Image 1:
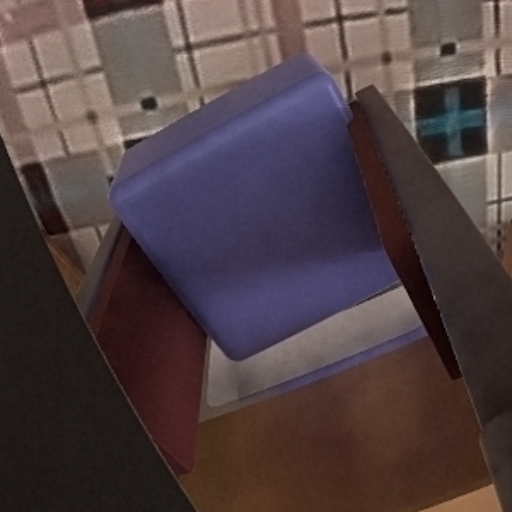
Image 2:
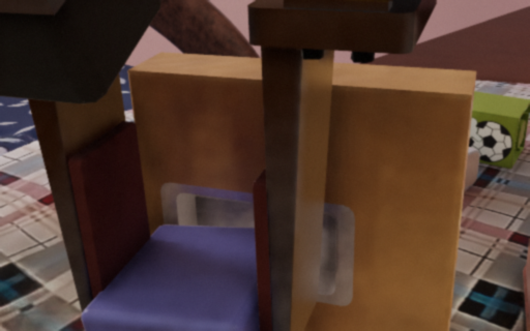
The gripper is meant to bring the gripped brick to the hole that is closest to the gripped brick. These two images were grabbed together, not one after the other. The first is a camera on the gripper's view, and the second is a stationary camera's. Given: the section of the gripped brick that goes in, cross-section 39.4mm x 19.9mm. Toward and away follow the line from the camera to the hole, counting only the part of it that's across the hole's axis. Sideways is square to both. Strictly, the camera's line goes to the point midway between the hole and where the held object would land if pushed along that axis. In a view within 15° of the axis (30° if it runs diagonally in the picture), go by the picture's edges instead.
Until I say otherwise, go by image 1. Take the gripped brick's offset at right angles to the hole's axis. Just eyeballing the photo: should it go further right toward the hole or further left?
It should go further left.
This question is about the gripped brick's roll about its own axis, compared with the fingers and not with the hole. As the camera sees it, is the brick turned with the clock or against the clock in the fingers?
against
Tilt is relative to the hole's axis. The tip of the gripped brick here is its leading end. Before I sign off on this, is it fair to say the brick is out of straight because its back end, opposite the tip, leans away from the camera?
Yes
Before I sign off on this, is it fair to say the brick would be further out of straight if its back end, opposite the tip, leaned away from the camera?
Yes
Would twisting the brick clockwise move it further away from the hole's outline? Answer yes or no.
No
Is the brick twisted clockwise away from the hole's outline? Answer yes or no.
No
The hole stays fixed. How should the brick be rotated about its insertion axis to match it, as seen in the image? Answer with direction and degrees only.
clockwise 7 degrees
